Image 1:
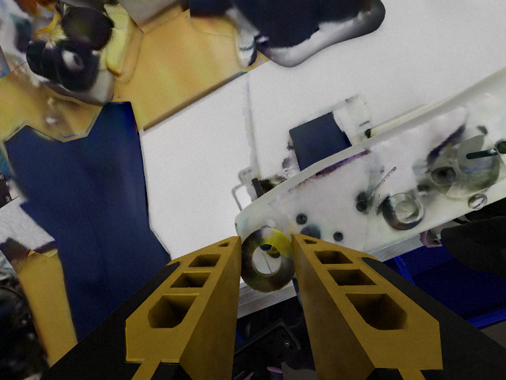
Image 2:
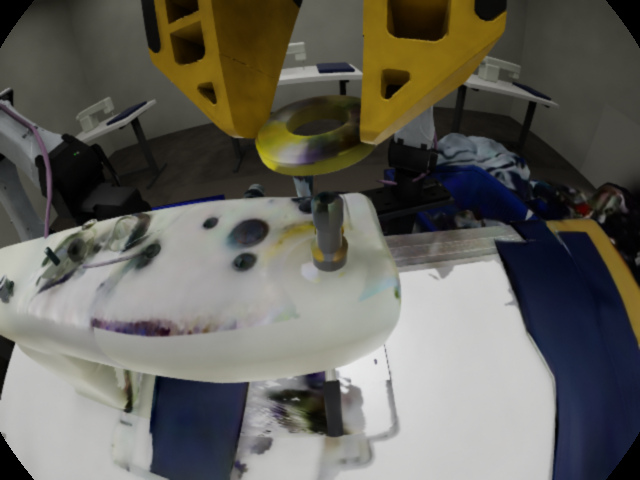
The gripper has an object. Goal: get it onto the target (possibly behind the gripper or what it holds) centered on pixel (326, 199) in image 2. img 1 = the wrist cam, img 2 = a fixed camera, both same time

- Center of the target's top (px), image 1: [265, 244]
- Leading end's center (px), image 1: [265, 257]
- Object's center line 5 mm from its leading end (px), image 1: [265, 259]
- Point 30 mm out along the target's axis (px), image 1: [265, 262]
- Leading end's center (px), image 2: [321, 135]
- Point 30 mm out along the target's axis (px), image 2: [321, 114]
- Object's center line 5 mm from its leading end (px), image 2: [318, 120]
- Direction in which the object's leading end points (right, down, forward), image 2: [0.14, 0.55, 0.83]
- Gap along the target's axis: 24 mm
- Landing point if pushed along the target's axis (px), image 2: [325, 199]
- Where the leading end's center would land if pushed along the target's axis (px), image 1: [266, 244]

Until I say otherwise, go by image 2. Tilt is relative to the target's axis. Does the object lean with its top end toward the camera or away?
toward

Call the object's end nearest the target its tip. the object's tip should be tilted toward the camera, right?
yes

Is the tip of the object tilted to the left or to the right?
The tip is tilted to the right.

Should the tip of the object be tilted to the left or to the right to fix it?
The tip should be tilted to the left.

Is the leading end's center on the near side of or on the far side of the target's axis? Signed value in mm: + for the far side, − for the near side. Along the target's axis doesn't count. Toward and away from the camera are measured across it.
0
